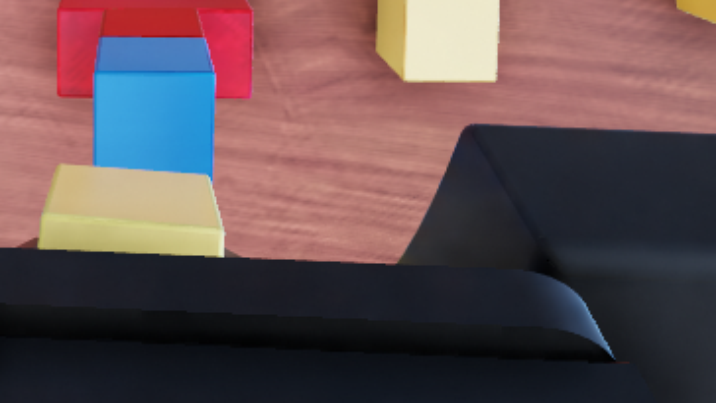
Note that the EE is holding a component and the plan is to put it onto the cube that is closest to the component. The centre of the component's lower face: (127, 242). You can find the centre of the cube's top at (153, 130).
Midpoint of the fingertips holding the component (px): (119, 261)
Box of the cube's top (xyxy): [91, 70, 216, 189]
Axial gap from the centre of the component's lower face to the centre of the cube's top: 35.9 mm
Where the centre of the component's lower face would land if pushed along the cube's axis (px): (127, 162)
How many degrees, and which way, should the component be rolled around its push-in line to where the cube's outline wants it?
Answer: 3° counterclockwise.
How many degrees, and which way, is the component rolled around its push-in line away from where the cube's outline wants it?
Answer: 3° clockwise.
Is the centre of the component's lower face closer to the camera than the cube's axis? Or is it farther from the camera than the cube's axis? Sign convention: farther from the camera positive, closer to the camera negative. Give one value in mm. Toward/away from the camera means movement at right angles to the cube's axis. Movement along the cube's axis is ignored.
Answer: 7.7
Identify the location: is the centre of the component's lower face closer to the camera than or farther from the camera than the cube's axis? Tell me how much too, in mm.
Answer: 7.7 mm farther
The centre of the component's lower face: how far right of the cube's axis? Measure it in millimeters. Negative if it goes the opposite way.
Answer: -6.4
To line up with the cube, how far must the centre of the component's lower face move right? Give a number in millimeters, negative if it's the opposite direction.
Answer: 6.4
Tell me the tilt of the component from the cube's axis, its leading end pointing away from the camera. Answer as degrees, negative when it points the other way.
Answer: 9
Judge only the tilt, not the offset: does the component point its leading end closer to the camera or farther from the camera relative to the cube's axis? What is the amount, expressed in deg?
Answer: 9° farther
